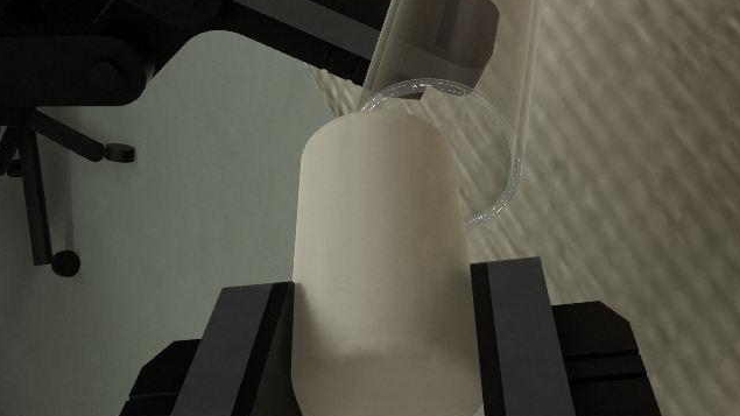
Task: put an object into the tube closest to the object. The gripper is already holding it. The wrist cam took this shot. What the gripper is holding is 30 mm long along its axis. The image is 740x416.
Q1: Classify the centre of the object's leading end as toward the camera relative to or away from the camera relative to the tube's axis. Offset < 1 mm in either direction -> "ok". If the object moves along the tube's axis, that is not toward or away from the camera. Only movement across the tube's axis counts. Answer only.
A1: toward
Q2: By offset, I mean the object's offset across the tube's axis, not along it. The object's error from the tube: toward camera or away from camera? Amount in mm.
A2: Toward camera, 2 mm.
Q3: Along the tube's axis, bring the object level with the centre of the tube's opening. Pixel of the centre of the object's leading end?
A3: (383, 133)
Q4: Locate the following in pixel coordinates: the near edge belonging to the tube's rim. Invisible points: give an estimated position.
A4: (450, 96)
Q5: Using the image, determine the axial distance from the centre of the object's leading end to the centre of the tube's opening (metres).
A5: 0.004
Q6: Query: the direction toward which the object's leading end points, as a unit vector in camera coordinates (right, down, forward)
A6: [-0.02, -0.81, 0.59]
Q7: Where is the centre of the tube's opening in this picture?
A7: (432, 163)
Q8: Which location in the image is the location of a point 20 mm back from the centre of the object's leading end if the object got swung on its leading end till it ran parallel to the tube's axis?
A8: (344, 265)
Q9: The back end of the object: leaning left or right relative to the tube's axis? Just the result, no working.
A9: right
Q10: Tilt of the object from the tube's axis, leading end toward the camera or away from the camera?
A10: toward
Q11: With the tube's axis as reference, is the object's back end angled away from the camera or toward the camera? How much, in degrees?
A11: 16.6° away
